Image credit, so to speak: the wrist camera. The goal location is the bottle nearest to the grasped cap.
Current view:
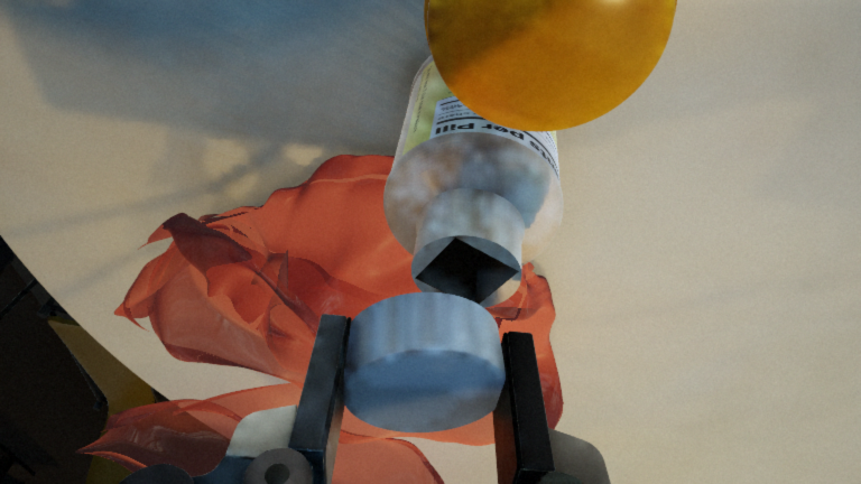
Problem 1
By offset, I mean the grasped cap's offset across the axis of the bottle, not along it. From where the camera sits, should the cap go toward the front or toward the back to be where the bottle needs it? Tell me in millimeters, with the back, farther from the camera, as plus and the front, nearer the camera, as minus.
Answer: -3 mm
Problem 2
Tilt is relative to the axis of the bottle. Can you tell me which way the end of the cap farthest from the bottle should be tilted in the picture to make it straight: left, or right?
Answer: Left
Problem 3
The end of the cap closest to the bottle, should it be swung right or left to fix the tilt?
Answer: It should be swung right.
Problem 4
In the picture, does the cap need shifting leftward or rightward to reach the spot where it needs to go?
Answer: It needs shifting rightward.
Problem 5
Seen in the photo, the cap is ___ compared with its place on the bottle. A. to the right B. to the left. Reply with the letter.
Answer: B
